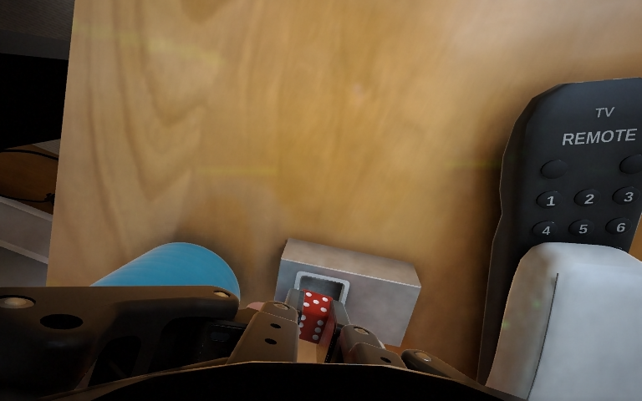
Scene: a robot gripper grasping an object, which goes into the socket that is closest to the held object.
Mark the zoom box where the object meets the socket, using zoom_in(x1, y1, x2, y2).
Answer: zoom_in(280, 250, 380, 350)
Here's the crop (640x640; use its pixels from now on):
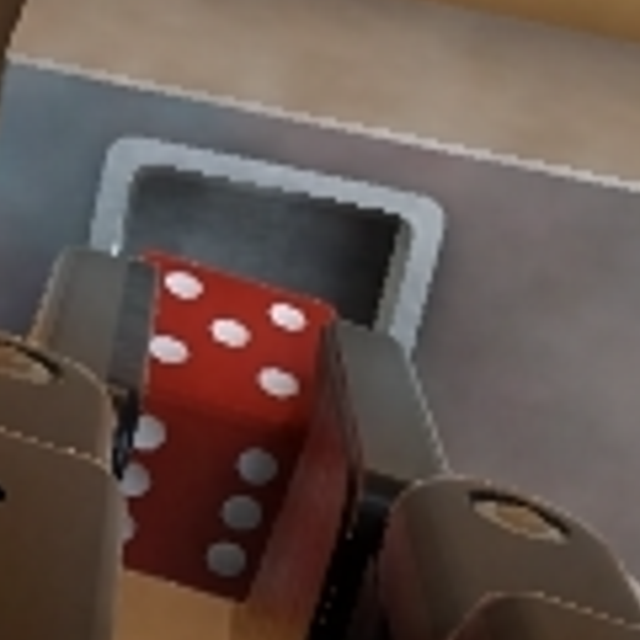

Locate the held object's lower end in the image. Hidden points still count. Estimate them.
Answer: (213, 357)

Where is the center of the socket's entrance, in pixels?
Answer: (248, 307)

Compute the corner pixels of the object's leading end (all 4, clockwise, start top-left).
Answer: (139, 239), (342, 301), (284, 472), (87, 412)

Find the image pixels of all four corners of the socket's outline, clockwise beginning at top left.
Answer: (132, 158), (419, 217), (359, 449), (86, 392)

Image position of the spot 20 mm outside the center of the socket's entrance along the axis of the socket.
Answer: (223, 499)

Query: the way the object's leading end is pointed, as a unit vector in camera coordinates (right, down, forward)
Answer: [0.09, -0.27, 0.96]

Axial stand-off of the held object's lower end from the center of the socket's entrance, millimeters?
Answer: 3.5 mm

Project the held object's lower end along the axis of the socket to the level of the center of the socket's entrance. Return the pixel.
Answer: (217, 327)

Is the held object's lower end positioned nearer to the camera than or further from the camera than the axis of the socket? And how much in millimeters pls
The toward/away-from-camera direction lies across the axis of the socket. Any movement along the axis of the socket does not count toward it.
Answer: further, 2.2 mm

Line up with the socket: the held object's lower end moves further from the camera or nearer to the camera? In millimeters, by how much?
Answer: nearer, 2.2 mm

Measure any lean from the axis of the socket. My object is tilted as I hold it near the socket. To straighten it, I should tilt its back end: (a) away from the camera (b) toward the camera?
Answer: a

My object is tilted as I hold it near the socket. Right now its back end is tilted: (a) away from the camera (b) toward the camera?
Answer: b

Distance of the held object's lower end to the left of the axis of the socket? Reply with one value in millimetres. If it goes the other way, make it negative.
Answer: +2.1

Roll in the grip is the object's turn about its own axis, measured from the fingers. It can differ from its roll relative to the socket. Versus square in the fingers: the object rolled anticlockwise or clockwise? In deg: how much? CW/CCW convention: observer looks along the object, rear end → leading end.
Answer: anticlockwise, 1°

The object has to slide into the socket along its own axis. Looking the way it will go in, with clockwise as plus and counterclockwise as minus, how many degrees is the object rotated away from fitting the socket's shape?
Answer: +5°

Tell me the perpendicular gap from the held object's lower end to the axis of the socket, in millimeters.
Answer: 3.0 mm
